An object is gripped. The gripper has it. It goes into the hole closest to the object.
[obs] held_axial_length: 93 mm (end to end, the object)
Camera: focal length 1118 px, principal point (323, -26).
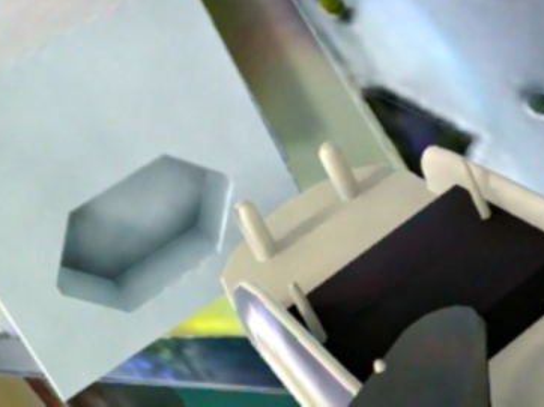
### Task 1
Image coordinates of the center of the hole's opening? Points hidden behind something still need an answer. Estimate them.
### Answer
(146, 233)

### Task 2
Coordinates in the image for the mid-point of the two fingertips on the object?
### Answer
(499, 387)

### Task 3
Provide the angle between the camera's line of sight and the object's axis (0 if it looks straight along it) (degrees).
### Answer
31

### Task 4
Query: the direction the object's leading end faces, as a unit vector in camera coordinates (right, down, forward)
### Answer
[-0.44, -0.13, 0.89]

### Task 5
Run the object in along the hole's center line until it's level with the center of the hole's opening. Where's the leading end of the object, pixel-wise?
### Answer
(244, 169)

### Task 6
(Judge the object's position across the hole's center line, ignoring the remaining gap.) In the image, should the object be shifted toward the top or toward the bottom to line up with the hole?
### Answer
Toward the bottom

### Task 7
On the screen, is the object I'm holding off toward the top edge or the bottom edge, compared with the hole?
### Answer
top

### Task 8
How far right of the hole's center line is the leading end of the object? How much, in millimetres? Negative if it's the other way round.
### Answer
+15.2

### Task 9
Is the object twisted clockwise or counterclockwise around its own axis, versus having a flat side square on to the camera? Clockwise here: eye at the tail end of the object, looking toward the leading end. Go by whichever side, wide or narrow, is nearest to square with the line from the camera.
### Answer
Clockwise

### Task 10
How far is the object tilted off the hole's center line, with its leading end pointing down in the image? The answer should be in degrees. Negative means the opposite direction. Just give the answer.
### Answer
+1

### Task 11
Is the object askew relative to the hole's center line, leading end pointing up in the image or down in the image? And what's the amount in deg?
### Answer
1° down
